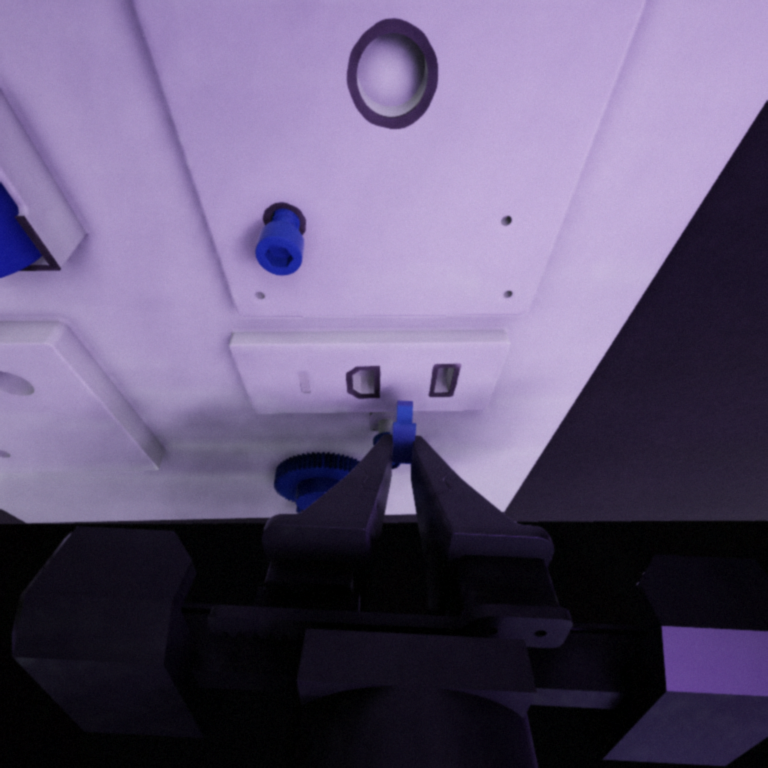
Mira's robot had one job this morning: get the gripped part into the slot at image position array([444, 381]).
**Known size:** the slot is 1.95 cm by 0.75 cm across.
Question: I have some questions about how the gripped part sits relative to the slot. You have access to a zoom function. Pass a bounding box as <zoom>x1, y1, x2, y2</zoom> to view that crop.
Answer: <zoom>310, 330, 480, 500</zoom>
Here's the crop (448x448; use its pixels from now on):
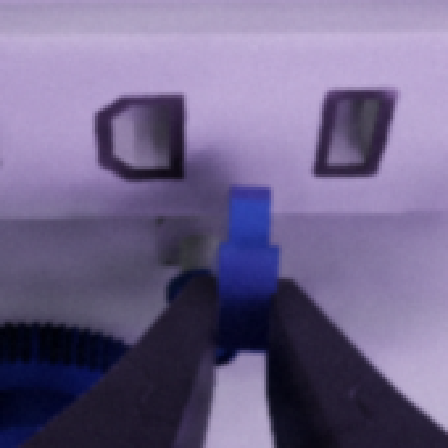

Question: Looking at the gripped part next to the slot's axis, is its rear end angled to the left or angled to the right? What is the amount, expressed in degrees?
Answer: Left, 8°

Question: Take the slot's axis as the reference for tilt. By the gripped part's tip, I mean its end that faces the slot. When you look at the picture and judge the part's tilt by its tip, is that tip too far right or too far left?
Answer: The tip is too far right.

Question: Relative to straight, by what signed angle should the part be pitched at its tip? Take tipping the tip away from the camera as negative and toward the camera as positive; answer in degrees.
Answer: -25°

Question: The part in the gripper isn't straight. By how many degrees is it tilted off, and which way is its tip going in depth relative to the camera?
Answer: 25°, tip toward the camera

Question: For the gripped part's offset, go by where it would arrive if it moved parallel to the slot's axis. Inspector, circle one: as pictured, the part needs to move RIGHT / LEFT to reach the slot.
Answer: Right

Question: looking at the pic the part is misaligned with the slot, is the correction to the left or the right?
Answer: to the right

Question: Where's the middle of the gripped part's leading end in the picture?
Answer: [246, 196]

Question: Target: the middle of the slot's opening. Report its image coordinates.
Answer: [353, 135]

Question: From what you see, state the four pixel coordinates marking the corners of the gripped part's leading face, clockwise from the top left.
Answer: [231, 185], [271, 187], [260, 206], [223, 203]

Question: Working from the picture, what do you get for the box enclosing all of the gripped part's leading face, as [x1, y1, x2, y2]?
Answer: [223, 185, 271, 206]

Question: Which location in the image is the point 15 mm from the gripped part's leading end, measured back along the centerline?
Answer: [242, 284]

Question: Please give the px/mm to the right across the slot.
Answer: 5.8

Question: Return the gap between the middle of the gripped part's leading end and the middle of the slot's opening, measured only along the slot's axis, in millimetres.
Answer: 11.1 mm

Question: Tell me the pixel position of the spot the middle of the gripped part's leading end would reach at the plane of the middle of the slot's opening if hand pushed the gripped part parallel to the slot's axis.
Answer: [242, 145]

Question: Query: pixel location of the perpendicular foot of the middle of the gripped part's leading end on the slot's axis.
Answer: [361, 186]

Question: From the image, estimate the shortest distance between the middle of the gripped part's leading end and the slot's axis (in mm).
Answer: 19.5 mm
